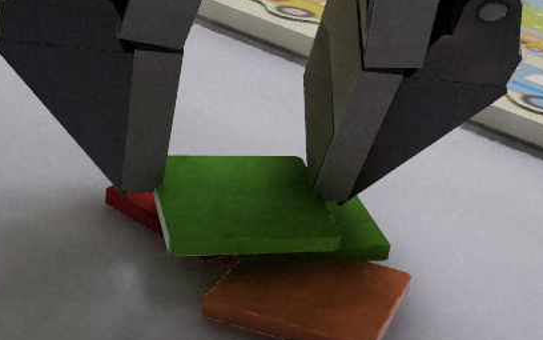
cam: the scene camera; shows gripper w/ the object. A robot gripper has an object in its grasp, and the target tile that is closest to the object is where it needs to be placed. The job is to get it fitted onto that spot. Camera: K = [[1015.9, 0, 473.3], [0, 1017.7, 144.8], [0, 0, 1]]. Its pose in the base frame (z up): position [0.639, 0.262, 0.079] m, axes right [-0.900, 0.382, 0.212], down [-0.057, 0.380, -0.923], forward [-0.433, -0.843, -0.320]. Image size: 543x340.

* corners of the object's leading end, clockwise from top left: (146, 170), (299, 170), (339, 251), (168, 257)
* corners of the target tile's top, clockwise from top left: (209, 175), (349, 181), (393, 246), (236, 243)
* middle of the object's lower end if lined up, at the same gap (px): (301, 195)
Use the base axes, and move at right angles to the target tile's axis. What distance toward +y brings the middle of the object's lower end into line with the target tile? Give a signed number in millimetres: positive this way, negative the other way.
-6.3
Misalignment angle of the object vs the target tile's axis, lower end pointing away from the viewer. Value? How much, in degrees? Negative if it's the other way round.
6
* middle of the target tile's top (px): (298, 209)
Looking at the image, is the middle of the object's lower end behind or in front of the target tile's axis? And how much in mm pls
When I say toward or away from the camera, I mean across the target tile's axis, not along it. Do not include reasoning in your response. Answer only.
in front, 9.3 mm
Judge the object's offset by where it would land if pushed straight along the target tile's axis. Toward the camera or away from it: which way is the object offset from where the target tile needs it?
Toward
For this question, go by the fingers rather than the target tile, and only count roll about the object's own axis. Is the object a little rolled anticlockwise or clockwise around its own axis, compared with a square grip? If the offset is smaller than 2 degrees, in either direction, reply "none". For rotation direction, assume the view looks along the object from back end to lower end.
anticlockwise
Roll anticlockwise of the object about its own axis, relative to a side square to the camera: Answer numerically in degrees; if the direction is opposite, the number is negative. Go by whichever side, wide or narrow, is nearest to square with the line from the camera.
15
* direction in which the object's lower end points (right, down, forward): [-0.21, 0.88, 0.42]
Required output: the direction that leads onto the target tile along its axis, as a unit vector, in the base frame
[0.00, 0.00, -1.00]
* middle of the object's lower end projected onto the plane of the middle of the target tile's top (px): (238, 224)
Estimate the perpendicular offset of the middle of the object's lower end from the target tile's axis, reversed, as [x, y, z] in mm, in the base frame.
[-11.5, -6.3, 0.0]
